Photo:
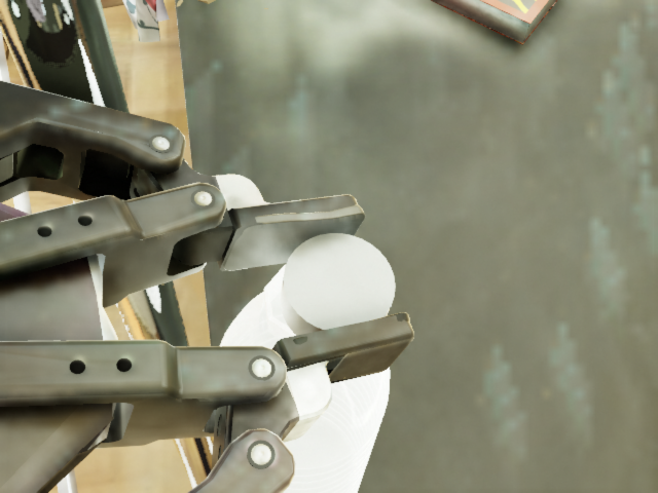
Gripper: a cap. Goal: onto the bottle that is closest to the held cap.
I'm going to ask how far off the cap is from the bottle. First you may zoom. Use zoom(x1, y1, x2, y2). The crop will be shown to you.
zoom(230, 220, 450, 440)
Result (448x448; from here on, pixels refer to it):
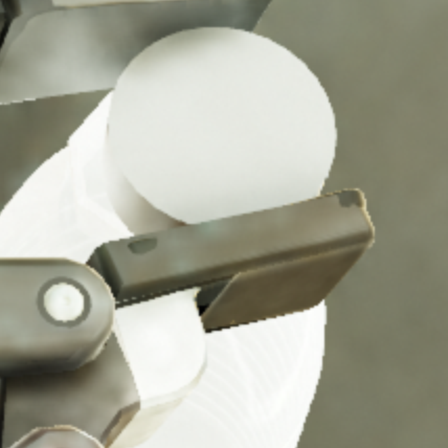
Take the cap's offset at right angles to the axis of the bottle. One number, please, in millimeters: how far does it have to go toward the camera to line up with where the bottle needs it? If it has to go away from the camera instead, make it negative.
-1 mm
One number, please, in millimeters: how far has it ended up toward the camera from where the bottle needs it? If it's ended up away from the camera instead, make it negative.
+1 mm
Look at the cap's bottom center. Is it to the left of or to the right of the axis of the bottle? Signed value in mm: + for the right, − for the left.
+7
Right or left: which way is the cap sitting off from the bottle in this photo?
right
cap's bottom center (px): (210, 166)
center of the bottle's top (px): (156, 160)
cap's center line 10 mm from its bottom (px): (221, 132)
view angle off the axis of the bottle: 27°
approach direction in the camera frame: [-0.05, 0.51, 0.86]
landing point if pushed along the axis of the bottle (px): (209, 174)
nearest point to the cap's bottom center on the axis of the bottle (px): (156, 152)
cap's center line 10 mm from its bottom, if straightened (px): (215, 131)
